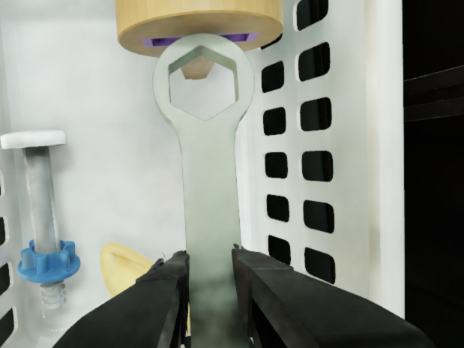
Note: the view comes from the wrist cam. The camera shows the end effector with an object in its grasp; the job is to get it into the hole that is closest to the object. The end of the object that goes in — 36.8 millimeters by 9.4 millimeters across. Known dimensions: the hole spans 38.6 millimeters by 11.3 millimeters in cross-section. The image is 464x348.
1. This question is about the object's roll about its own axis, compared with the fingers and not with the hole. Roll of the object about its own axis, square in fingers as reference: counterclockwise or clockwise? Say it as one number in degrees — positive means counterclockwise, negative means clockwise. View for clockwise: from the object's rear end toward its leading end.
0
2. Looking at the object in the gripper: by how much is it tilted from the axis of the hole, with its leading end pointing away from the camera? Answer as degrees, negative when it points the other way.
11
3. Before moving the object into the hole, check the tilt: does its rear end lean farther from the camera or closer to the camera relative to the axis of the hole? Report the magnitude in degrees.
closer, 11 deg
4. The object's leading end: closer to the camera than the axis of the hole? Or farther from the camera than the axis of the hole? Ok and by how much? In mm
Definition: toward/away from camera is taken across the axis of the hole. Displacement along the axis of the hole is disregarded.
closer, 12.6 mm
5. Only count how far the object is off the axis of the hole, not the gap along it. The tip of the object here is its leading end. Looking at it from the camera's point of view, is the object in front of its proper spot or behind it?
front
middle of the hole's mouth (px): (199, 40)
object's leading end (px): (200, 38)
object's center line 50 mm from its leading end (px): (207, 171)
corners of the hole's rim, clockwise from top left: (150, 38), (249, 33), (245, 41), (153, 46)
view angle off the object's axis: 64 deg
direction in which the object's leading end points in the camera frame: [-0.05, -0.99, 0.09]
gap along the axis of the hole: 2.8 mm
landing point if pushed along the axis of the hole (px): (200, 30)
